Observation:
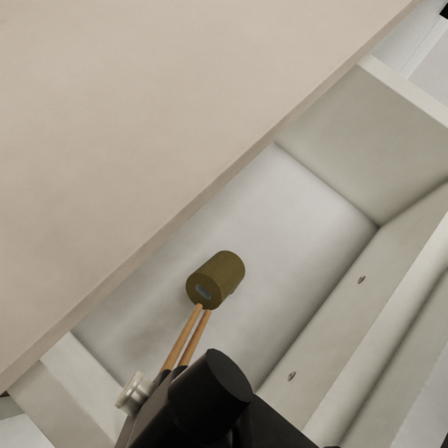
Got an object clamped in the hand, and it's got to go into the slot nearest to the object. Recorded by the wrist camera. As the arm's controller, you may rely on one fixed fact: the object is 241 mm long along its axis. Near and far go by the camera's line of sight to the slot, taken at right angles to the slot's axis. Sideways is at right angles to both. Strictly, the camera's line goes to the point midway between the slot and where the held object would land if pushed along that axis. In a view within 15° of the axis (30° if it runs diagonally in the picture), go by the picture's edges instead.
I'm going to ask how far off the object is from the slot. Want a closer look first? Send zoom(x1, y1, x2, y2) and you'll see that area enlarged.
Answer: zoom(150, 260, 250, 360)
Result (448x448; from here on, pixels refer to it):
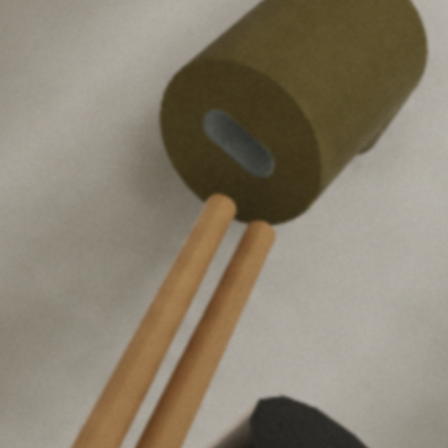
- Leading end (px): (243, 215)
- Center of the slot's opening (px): (238, 143)
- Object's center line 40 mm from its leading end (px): (147, 407)
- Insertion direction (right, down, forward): [0.45, -0.32, 0.83]
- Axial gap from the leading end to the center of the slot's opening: 1.29 cm
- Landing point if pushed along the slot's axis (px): (282, 174)
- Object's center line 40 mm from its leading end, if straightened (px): (94, 372)
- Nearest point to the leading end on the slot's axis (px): (197, 183)

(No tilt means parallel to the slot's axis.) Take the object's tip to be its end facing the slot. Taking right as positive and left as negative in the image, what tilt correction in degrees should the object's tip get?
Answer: 12°

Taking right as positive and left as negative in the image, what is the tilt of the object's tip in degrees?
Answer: -12°
